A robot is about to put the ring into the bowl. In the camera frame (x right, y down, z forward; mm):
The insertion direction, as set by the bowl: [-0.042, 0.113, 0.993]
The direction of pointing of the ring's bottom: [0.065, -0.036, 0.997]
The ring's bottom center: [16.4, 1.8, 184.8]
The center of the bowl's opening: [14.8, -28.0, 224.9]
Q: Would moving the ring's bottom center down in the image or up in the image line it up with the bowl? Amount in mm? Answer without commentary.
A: up, 34.1 mm

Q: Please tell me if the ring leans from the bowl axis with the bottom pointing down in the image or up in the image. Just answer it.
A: up

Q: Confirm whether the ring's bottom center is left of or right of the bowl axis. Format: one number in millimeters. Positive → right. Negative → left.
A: 0.0

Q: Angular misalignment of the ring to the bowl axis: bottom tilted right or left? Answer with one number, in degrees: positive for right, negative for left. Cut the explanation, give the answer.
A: 6
